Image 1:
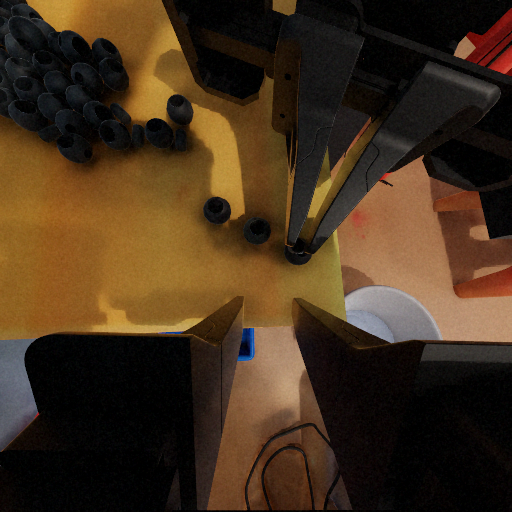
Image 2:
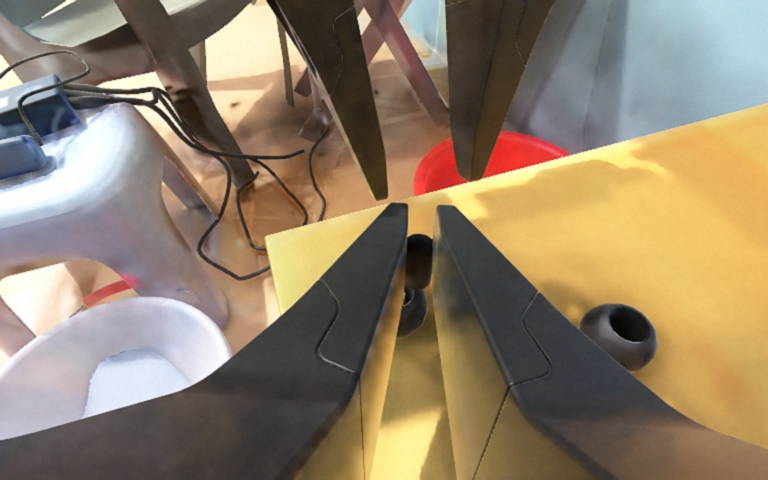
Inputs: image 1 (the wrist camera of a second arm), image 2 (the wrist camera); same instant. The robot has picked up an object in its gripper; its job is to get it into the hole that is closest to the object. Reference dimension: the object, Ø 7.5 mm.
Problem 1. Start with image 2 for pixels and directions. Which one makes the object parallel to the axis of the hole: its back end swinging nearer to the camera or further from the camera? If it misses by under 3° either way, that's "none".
nearer
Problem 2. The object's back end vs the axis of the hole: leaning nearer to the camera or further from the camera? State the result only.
further
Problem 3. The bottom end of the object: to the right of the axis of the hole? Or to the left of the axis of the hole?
right
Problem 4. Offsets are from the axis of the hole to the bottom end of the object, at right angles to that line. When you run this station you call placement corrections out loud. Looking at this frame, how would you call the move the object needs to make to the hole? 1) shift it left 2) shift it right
1
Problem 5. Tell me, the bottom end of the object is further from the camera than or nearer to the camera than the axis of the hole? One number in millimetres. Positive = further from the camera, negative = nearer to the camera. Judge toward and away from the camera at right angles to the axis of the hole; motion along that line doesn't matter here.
1.5
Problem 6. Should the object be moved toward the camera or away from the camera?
toward the camera
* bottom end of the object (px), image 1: (294, 246)
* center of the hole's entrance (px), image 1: (301, 249)
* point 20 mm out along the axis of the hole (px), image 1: (312, 241)
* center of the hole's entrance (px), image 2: (396, 291)
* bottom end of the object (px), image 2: (416, 279)
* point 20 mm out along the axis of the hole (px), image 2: (396, 244)
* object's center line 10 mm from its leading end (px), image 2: (418, 251)
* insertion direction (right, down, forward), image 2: [0.01, 0.63, 0.78]
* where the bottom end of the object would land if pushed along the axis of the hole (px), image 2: (415, 287)
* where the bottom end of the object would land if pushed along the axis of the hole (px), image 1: (292, 248)
